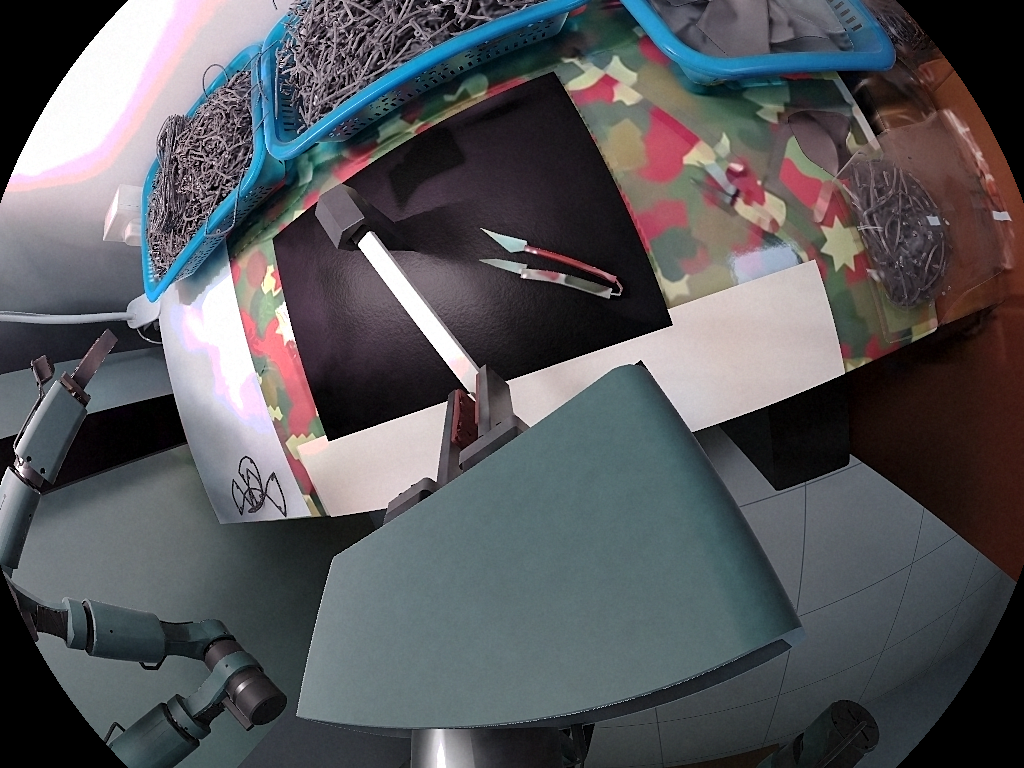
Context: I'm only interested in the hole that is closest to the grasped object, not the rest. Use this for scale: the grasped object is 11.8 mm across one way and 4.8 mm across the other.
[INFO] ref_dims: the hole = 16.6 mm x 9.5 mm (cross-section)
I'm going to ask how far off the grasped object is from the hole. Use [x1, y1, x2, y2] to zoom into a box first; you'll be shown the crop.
[320, 190, 420, 290]
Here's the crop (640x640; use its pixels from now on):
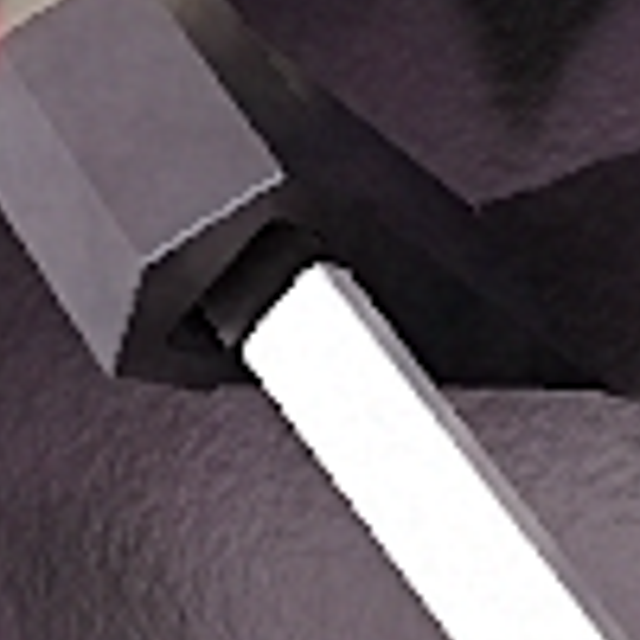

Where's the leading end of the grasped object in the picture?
(289, 305)

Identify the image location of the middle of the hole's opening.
(243, 289)

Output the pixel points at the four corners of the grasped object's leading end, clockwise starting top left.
(313, 255), (344, 261), (265, 353), (234, 349)

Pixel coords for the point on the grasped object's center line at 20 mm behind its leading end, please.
(404, 458)

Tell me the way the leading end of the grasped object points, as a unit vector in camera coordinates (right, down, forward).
[-0.62, -0.79, -0.04]

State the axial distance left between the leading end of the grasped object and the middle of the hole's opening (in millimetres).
5.7

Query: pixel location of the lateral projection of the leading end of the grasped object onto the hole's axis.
(272, 330)

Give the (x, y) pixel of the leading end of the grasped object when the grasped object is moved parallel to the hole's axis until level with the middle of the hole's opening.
(260, 264)

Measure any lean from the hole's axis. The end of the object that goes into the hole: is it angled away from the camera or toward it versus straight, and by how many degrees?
Toward the camera, 3°

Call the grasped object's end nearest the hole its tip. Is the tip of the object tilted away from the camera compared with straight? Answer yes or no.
no

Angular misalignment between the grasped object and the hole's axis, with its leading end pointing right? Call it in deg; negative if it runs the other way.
-1

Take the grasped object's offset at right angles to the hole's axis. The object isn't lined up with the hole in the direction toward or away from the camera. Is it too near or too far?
Too near

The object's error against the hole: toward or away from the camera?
Toward

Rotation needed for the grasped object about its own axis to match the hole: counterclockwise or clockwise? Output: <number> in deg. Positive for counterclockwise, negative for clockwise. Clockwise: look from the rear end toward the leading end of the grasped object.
-3
